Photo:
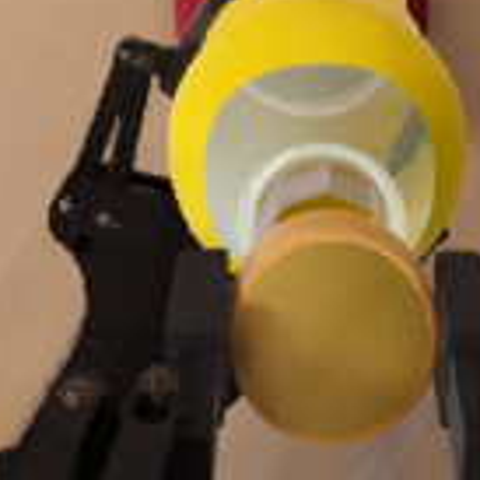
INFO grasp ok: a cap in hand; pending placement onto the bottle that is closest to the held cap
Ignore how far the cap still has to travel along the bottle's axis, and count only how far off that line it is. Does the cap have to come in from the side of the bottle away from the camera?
No
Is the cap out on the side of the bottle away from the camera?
No
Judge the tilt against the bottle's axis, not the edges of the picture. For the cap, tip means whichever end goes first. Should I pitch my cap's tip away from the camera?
No.
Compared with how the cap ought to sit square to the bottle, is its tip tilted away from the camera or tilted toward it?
Away from the camera
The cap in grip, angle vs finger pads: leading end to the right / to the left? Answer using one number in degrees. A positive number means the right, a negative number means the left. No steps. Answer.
0
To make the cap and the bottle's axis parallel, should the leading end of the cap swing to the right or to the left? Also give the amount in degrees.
1° right
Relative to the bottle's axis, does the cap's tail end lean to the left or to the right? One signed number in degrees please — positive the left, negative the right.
-1
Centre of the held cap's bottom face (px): (329, 311)
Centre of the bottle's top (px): (323, 255)
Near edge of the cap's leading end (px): (322, 208)
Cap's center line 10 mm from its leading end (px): (332, 327)
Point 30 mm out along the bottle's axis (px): (328, 334)
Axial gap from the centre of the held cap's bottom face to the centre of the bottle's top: 27.9 mm
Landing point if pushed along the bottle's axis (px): (324, 240)
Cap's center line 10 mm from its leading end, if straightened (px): (331, 341)
